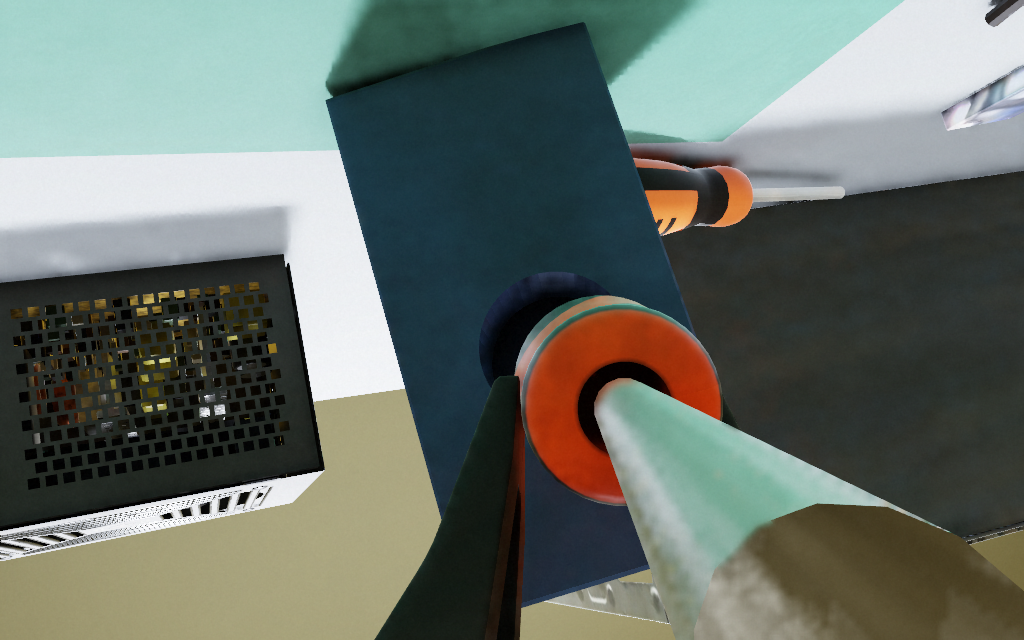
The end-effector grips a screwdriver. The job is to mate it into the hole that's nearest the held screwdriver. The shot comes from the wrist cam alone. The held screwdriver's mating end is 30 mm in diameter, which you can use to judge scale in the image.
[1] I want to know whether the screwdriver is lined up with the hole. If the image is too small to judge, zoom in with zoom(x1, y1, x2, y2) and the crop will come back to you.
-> zoom(420, 170, 830, 580)
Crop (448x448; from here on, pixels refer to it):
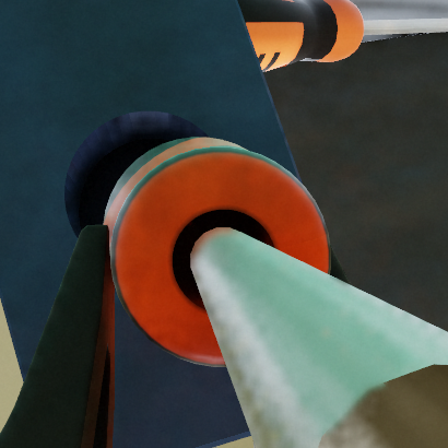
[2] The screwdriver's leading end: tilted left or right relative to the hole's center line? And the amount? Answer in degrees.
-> left, 1 degree
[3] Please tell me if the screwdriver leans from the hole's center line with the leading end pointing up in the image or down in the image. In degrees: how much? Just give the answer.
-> up, 9 degrees
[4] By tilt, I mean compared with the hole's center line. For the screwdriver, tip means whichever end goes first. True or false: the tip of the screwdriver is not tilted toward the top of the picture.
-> False
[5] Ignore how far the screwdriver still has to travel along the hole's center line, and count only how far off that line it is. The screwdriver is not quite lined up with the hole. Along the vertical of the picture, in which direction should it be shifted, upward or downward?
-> Upward
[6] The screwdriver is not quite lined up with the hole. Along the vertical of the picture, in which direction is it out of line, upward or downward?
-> Downward
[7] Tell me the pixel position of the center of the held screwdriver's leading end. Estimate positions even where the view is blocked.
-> (189, 222)
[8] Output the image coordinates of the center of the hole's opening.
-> (147, 192)
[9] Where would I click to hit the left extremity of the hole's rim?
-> (64, 193)
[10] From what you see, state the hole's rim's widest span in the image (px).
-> 168 px
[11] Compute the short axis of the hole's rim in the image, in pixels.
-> 164 px
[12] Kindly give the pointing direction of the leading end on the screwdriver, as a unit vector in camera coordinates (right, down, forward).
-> [0.07, 0.03, 1.00]
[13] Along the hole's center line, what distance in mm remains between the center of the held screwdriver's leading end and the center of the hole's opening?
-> Can't tell exactly from nearly end-on: about 0 to 6 mm. A look from the side would help.
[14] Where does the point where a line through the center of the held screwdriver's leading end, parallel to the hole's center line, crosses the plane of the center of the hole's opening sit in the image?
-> (189, 224)
